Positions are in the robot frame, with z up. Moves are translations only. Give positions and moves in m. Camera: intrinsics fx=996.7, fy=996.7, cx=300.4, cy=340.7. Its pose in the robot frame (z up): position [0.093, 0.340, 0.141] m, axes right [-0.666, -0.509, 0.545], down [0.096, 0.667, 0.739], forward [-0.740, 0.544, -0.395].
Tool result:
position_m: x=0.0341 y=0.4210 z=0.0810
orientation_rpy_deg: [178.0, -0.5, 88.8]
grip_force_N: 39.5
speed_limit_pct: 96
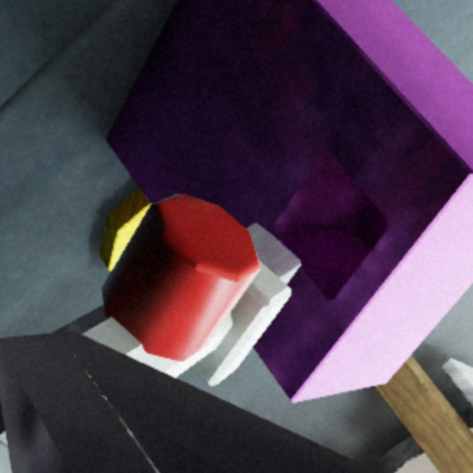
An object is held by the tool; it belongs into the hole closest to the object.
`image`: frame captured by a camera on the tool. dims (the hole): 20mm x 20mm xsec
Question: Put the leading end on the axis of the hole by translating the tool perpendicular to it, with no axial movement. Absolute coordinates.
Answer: x=0.0341 y=0.4212 z=0.0737
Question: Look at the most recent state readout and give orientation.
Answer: [178.0, -0.5, 88.8]
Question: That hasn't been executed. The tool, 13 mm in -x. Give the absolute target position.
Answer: x=0.0211 y=0.4210 z=0.0810
